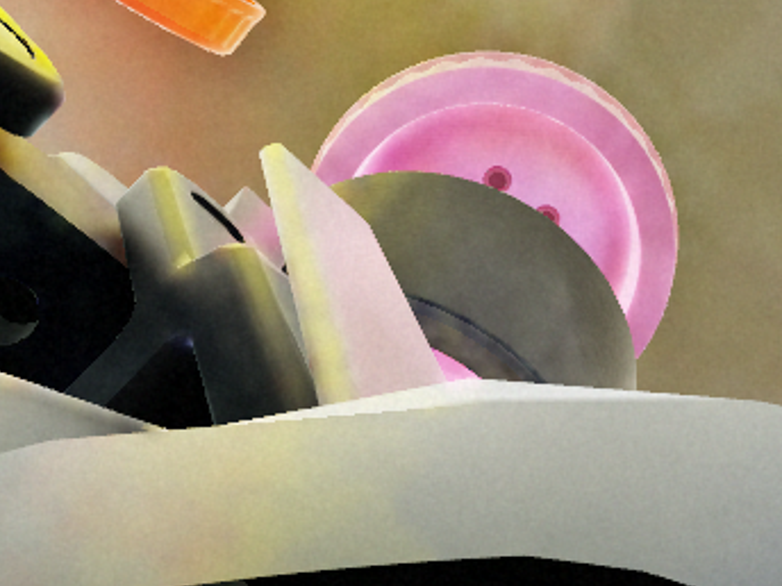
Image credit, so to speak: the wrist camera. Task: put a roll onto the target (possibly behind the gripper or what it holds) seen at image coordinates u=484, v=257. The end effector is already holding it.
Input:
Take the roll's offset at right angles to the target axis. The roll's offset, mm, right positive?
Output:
-4 mm
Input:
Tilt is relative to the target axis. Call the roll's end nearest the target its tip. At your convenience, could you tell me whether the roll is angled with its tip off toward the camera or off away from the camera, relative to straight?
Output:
Toward
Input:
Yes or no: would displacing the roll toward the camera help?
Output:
Yes
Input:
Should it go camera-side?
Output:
Yes.
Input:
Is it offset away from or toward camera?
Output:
Away
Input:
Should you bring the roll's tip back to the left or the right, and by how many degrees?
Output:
The left, 9°
